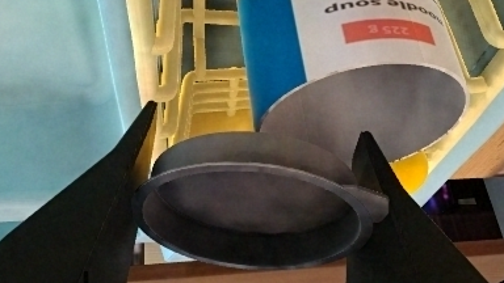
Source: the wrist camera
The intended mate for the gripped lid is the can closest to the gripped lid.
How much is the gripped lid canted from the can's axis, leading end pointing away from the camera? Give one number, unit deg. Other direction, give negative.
6
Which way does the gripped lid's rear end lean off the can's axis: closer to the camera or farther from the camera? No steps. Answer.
Closer
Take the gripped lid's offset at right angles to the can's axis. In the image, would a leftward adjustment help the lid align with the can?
No
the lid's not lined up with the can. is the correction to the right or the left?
to the right
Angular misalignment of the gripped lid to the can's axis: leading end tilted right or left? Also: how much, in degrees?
Right, 10°
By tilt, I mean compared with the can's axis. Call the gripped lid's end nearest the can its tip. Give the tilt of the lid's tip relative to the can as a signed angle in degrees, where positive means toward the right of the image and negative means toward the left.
+10°
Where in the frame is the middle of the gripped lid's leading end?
(253, 189)
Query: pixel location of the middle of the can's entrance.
(359, 126)
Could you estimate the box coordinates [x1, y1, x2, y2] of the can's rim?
[258, 62, 465, 171]
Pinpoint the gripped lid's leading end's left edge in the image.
(156, 190)
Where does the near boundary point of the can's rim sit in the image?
(360, 65)
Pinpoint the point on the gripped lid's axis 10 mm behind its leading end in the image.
(250, 220)
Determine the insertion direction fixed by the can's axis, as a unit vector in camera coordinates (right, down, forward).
[-0.10, -0.87, 0.49]
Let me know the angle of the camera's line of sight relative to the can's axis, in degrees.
61°
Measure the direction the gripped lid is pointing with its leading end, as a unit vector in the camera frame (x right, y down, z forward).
[0.09, -0.83, 0.55]
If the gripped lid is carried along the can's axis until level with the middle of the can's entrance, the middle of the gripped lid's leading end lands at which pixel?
(248, 146)
